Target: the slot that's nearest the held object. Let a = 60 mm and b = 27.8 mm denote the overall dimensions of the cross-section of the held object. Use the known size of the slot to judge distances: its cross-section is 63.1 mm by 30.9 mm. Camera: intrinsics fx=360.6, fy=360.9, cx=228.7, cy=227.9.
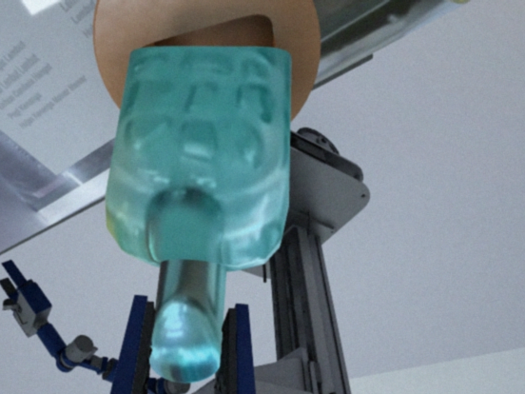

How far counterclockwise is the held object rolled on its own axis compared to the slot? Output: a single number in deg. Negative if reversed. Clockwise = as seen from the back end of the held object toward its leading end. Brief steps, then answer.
Across its leading end, its midline runs from (138, 70) to (289, 71)
Matched to the slot, that would run from (144, 80) to (288, 59)
So it's rolled about 12° clockwise
Final answer: -12

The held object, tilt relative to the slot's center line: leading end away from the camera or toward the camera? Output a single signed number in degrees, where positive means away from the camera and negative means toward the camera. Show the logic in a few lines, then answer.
If it were straight, the held object would be seen about 24° from end-on
It's seen about 50° from end-on
Its back end leans 50 - 24 = 26° away from the camera, so its leading end points toward the camera
Final answer: -26

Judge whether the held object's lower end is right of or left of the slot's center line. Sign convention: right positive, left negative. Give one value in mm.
2.3

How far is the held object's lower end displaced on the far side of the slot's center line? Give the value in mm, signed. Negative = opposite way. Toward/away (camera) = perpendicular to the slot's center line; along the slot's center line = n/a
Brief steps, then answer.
Leading end at (212, 70), slot at (207, 65)
Gap along the axis ≈ 24.4 mm
Pushed straight in, it lands at (215, 46)
Its miss has a component of 20.5 px toward the camera
Scale that way ≈ 2.3 px/mm
Offset = 20.5 / 2.3 = 8.9 mm
Final answer: -8.9
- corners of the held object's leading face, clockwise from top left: (126, 43), (292, 43), (285, 94), (147, 92)
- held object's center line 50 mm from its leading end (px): (201, 189)
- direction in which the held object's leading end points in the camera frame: [0.06, -0.96, 0.29]
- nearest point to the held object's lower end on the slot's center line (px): (203, 91)
